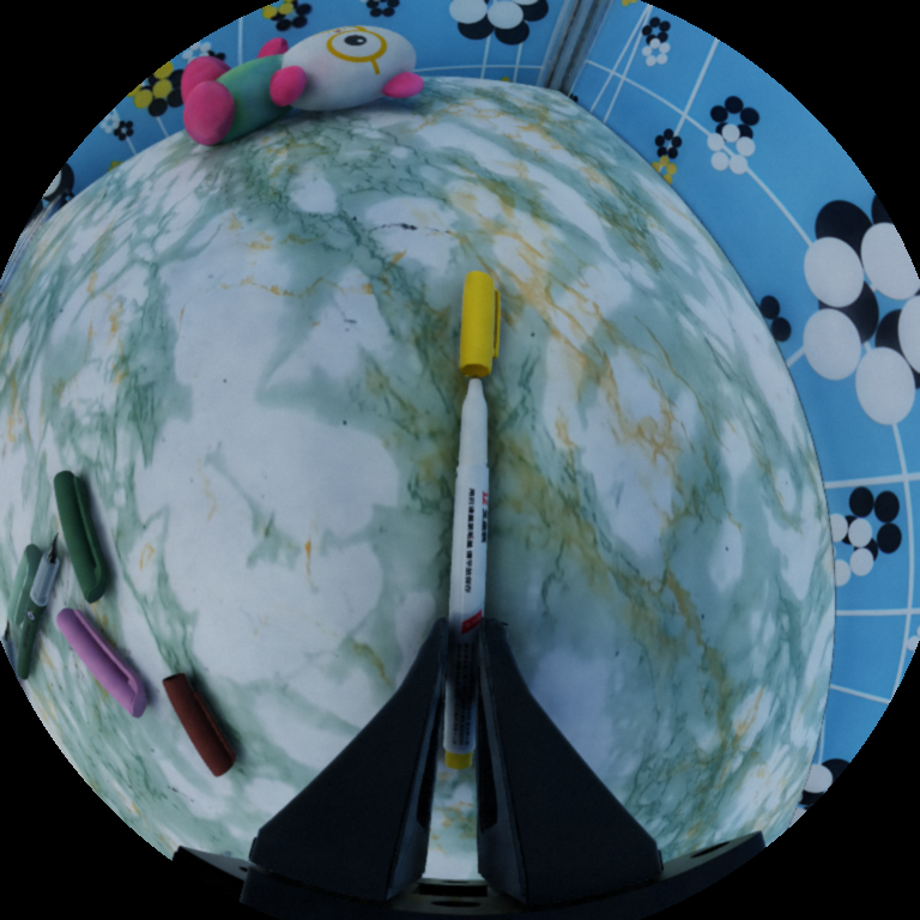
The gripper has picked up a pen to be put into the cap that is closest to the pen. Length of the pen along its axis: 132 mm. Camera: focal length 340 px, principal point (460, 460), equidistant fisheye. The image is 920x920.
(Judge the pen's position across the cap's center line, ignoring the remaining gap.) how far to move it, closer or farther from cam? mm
closer, 2.0 mm
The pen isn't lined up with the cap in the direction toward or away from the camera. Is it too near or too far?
Too far
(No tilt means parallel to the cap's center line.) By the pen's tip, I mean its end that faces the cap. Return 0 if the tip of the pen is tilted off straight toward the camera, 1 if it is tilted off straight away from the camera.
1
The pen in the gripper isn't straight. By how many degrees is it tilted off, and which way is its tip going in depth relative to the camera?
2°, tip away from the camera
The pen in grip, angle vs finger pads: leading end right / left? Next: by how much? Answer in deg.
0 degrees
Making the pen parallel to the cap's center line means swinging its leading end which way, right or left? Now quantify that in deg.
1 degree right
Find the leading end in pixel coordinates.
(475, 375)
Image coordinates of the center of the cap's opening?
(475, 370)
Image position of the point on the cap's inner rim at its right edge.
(489, 371)
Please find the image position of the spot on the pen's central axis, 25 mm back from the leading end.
(473, 444)
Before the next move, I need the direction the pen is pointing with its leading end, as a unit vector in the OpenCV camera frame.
[0.04, -0.97, 0.25]
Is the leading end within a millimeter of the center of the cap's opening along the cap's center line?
yes
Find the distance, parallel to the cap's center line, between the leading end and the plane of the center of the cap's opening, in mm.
0.6 mm
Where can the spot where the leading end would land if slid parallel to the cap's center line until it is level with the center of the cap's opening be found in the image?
(475, 373)
